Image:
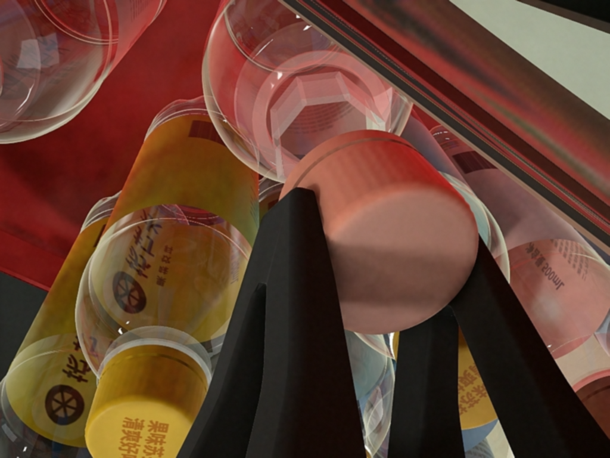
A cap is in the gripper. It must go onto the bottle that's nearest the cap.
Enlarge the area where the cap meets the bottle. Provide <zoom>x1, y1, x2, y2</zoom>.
<zoom>140, 0, 470, 330</zoom>
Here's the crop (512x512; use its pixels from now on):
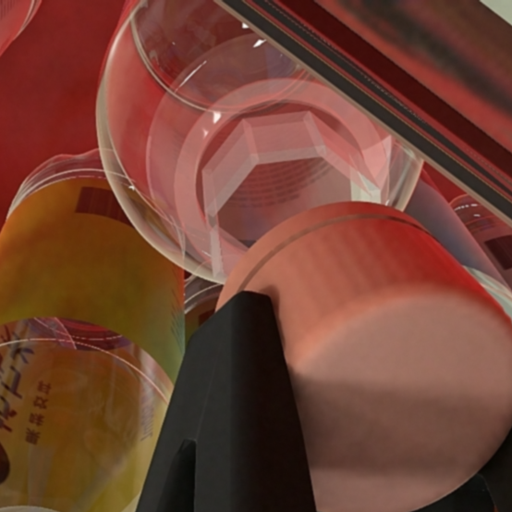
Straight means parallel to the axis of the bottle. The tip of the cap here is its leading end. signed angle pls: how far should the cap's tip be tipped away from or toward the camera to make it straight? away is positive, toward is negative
+8°
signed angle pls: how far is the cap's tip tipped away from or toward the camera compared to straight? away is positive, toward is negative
-8°
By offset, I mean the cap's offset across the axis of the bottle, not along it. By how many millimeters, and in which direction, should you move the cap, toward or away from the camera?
5.4 mm toward the camera
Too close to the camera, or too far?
Too far.
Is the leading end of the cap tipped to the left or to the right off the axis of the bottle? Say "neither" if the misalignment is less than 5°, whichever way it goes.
left
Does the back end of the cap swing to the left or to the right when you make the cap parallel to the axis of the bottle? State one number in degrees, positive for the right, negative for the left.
-11
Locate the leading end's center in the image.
(334, 318)
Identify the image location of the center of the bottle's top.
(295, 234)
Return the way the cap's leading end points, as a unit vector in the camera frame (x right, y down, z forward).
[-0.28, -0.51, 0.81]
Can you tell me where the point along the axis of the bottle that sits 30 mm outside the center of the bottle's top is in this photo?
(325, 340)
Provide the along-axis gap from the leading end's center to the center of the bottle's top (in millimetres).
15.5
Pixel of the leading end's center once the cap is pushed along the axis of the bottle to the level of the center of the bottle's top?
(317, 267)
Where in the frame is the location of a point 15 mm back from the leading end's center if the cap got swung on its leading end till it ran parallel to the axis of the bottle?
(354, 381)
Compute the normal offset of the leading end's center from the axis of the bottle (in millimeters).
5.6
